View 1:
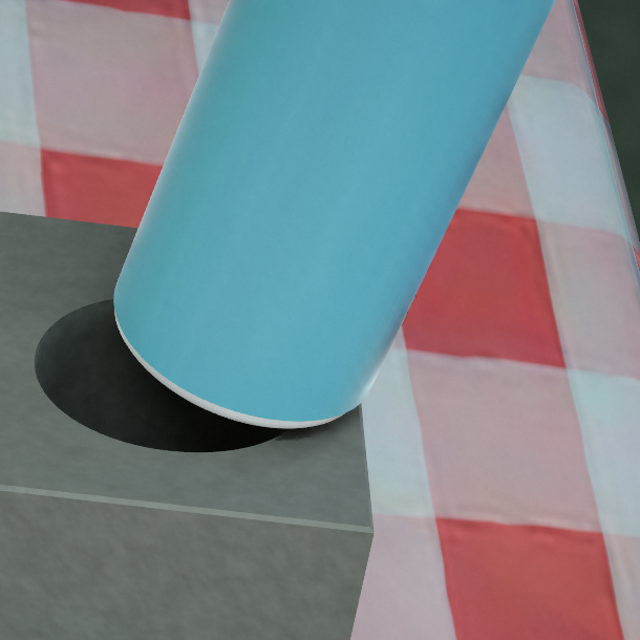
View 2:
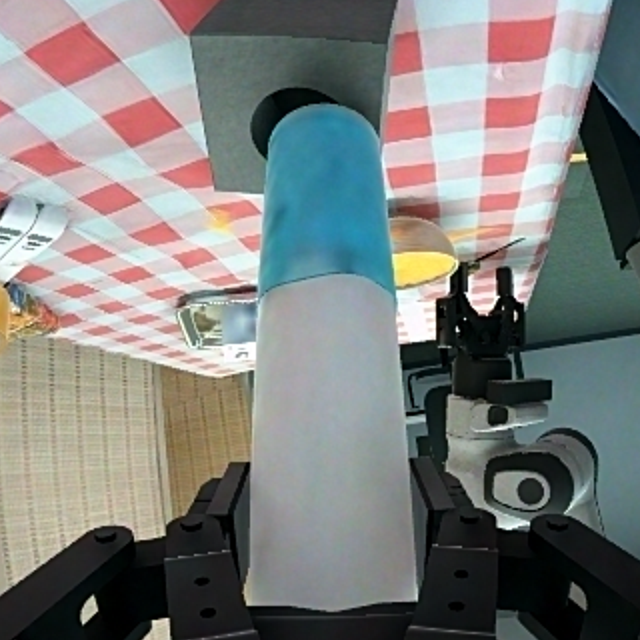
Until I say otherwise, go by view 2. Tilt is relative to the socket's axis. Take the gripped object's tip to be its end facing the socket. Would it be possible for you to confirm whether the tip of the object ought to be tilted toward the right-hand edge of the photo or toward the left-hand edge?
It ought to be tilted toward the right-hand edge.
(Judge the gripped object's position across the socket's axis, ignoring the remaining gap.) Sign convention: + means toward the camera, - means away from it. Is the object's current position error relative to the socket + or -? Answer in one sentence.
The error is +.
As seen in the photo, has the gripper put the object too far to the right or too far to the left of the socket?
It has put it too far to the right.
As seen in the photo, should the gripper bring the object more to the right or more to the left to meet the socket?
It should bring it more to the left.
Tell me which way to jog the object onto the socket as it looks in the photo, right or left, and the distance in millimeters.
Left, 9.6 millimeters
